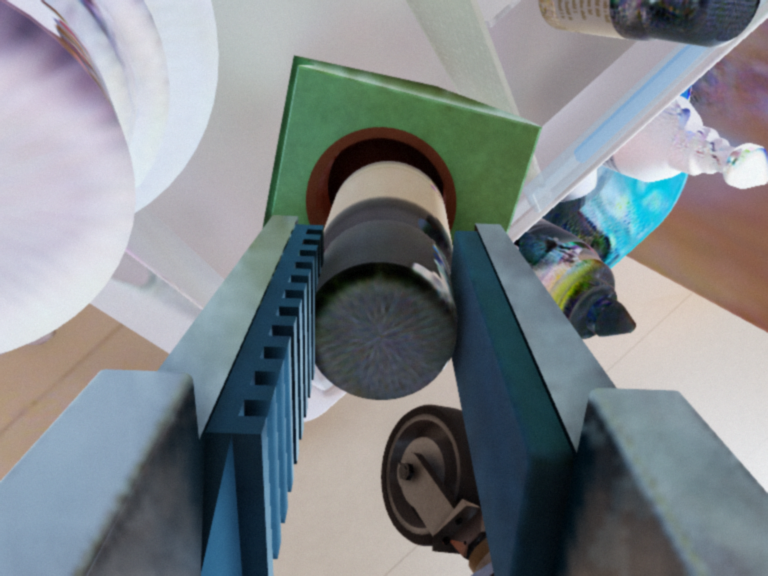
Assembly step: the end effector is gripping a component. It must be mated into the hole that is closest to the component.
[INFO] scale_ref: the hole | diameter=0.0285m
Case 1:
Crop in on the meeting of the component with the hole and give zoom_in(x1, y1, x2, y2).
zoom_in(230, 10, 550, 330)
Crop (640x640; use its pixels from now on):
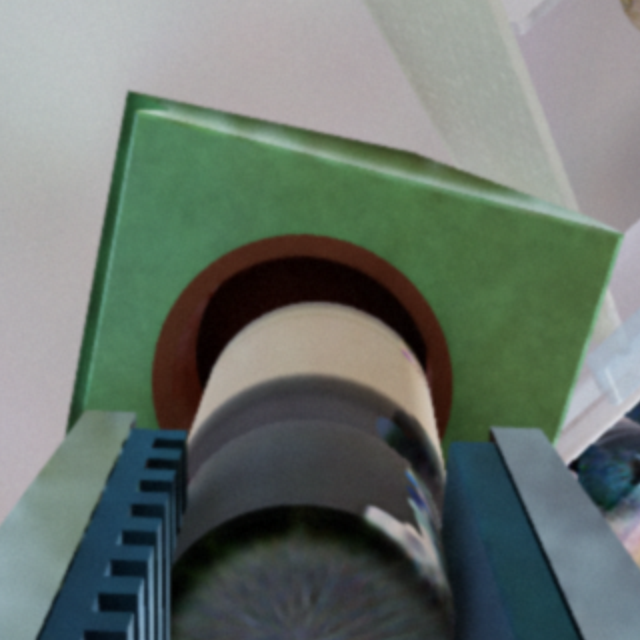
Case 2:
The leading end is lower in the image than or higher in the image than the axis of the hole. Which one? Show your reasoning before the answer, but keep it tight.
Leading end at (317, 412), hole at (301, 389)
Gap along the axis ≈ 2.8 mm
Pushed straight in, it lands at (319, 406)
Its miss has a component of 16.8 px down in the image
Scale that way ≈ 8.97 px/mm
Offset = 16.8 / 8.97 = 1.9 mm
Answer: lower
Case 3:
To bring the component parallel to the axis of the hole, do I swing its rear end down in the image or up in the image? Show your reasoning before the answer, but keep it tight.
Leading end at (317, 412)
50 mm back along its center line: (303, 603)
If it were straight, that would be at (279, 577)
The difference has a component of 25.7 px down in the image
At about 13.4 px/mm, that's 25.7 / 13.4 = 1.9 mm
Its rear end leans asin(1.9 / 50) = 2° that way, so its leading end points up in the image
Answer: up
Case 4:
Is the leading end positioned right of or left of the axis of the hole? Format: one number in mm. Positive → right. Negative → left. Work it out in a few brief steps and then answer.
Leading end at (317, 412), hole at (301, 389)
Gap along the axis ≈ 2.8 mm
Pushed straight in, it lands at (319, 406)
Its miss has a component of 17.7 px right
Scale that way ≈ 9.09 px/mm
Offset = 17.7 / 9.09 = 1.9 mm
Answer: 1.9
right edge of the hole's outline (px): (432, 391)
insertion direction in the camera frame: [0.06, -0.34, 0.94]
